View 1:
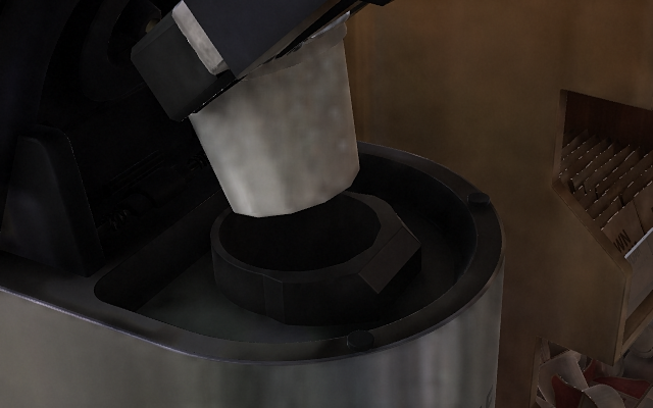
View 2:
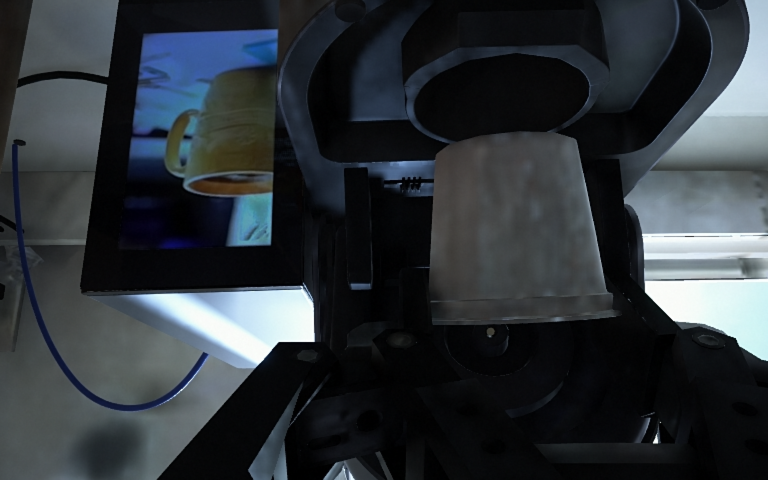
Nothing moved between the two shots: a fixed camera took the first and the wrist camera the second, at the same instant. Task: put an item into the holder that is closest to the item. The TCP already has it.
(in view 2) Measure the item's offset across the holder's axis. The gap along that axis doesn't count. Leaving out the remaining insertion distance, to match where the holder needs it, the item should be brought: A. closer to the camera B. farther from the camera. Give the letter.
A
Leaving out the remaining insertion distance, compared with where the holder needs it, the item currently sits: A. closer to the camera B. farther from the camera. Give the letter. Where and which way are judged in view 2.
B
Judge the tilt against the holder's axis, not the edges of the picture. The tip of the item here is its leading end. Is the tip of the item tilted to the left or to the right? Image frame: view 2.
The tip is tilted to the right.
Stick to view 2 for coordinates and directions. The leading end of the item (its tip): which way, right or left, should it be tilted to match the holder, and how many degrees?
Left, 2°
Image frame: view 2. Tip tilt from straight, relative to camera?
13° toward the camera.
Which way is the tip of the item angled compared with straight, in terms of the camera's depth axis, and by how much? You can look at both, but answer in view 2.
Toward the camera, 13°
